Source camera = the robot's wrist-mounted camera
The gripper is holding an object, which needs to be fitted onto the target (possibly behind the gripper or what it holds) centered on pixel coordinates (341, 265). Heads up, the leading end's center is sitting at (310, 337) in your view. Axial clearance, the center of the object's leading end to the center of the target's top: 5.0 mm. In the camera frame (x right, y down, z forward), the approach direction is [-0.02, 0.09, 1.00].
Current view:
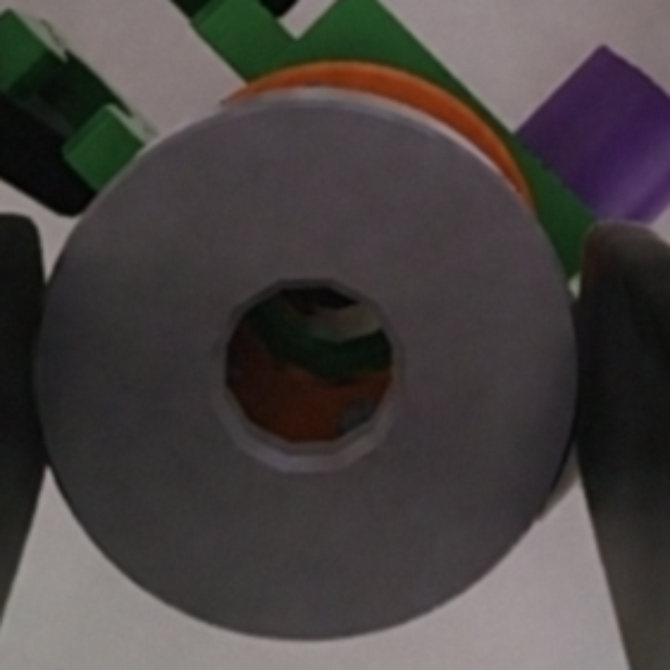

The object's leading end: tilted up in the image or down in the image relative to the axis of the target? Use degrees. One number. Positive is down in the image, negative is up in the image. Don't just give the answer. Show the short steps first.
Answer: Leading end at (310, 337)
10 mm back along its center line: (308, 373)
If it were straight, that would be at (308, 357)
The difference has a component of 16.6 px down in the image
At about 12.0 px/mm, that's 16.6 / 12.0 = 1.4 mm
Its tail end leans asin(1.4 / 10) = 8° that way, so its leading end points up in the image
Answer: -8
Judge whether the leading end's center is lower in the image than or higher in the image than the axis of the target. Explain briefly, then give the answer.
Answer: Leading end at (310, 337), target at (341, 265)
Gap along the axis ≈ 5.0 mm
Pushed straight on, it lands at (311, 329)
Its miss has a component of 64.0 px down in the image
Scale that way ≈ 10.47 px/mm
Offset = 64.0 / 10.47 = 6.1 mm
Answer: lower
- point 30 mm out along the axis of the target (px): (344, 309)
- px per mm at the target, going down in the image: 10.4
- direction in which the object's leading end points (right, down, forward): [-0.02, -0.05, 1.00]
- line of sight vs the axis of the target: 6°
